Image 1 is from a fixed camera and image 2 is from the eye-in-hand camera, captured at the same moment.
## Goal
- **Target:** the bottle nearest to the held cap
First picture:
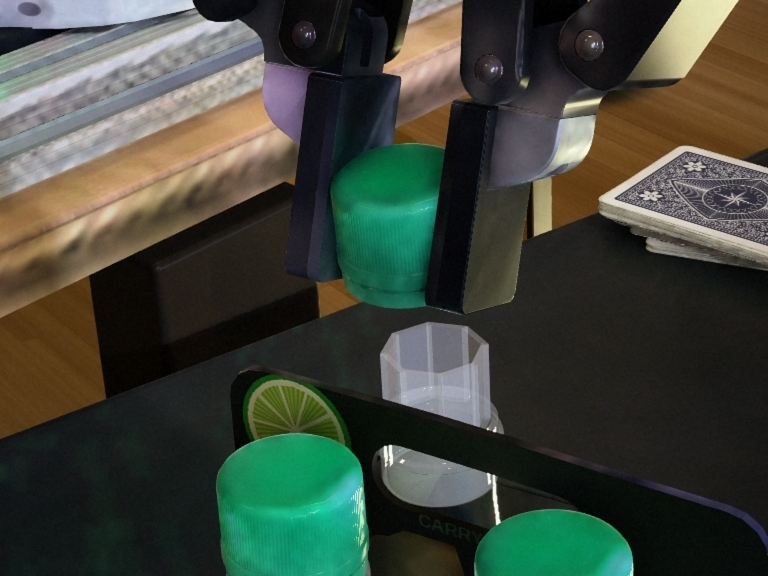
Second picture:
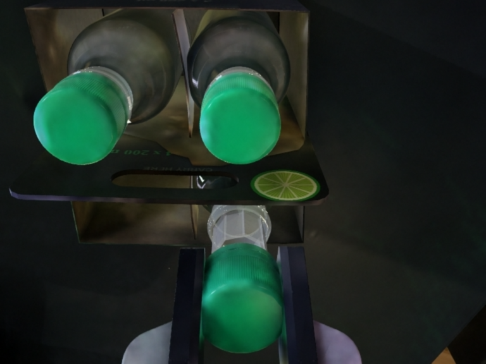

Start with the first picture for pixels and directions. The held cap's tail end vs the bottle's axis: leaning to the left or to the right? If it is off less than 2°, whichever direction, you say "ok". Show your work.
Leading end at (410, 271)
20 mm back along its center line: (400, 177)
If it were straight, that would be at (406, 174)
The difference has a component of 6.1 px to the left
At about 5.55 px/mm, that's 6.1 / 5.55 = 1.1 mm
Its tail end leans asin(1.1 / 20) = 3° that way, so its leading end points to the right
Final answer: left

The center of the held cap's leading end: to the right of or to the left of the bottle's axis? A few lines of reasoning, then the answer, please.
Leading end at (410, 271), bottle at (434, 349)
Gap along the axis ≈ 20.9 mm
Pushed straight on, it lands at (415, 367)
Its miss has a component of 19.9 px to the left
Scale that way ≈ 5.21 px/mm
Offset = 19.9 / 5.21 = 3.8 mm
Final answer: left

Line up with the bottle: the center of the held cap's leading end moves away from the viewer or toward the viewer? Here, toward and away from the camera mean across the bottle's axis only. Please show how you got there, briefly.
The first picture: leading end at (410, 271), bottle at (434, 349)
The second picture: leading end at (240, 276), bottle at (239, 256)
Let g be the gap along the axis, d the offset away from the first picture's camera, and s the offset to the right in the first picture
s ≈ -3.8 mm
In the first picture it looks 14.5 mm out along the axis: 0.86 g + 0.51 d = 14.5
In the second picture it looks 0.0 mm across the axis (right is positive): 0.5 d - 0.87 s = 0.0
Solving: g = 20.8 mm, d = -6.6 mm
Final answer: away

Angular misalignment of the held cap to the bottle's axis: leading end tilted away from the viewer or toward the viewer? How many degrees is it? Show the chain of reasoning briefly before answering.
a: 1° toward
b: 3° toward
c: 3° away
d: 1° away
Leading end at (410, 271)
20 mm back along its center line: (400, 177)
If it were straight, that would be at (406, 174)
The difference has a component of 2.8 px toward the viewer
At about 2.41 px/mm, that's 2.8 / 2.41 = 1.2 mm
Its tail end leans asin(1.2 / 20) = 3° that way, so its leading end points away from the viewer
Final answer: c

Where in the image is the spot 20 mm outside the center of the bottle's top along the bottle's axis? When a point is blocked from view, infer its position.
(430, 258)

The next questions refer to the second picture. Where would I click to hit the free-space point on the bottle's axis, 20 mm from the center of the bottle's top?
(240, 293)

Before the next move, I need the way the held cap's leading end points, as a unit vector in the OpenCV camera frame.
[-0.04, -0.39, 0.92]

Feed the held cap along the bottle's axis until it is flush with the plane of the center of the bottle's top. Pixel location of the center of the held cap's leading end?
(239, 239)

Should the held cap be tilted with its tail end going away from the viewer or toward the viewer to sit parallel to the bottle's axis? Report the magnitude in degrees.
away, 4°

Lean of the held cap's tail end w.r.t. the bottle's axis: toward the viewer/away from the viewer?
toward
